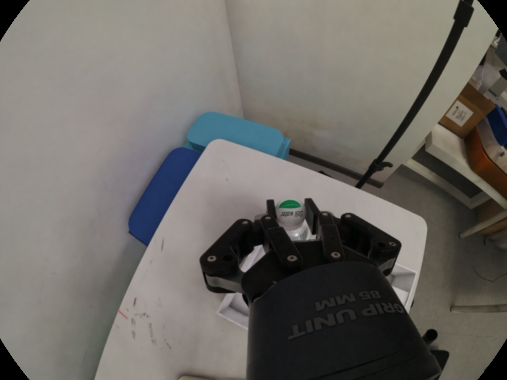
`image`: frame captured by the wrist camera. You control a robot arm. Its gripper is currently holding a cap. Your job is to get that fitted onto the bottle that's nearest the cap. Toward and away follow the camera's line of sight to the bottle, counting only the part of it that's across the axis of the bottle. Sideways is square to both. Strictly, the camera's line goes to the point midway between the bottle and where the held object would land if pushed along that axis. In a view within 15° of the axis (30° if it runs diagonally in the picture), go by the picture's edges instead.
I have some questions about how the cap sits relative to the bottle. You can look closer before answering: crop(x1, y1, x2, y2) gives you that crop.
crop(220, 180, 320, 280)
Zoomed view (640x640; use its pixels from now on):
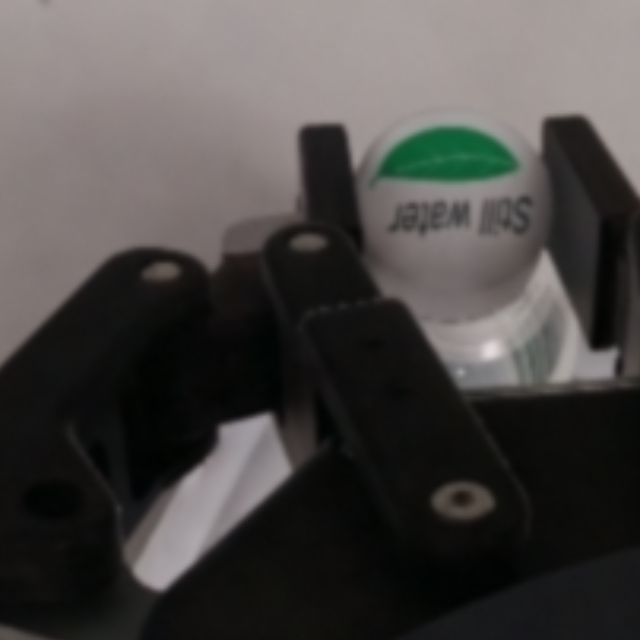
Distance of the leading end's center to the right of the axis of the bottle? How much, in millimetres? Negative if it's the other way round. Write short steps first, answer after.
Leading end at (444, 232), bottle at (479, 249)
Gap along the axis ≈ 4.2 mm
Pushed straight on, it lands at (441, 239)
Its miss has a component of 38.5 px left
Scale that way ≈ 5.94 px/mm
Offset = 38.5 / 5.94 = 6.5 mm
So: -6.5
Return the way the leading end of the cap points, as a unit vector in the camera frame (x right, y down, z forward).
[0.06, 0.48, 0.88]
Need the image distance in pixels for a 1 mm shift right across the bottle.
5.9
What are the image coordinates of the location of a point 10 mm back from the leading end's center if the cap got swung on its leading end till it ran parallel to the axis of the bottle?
(450, 214)
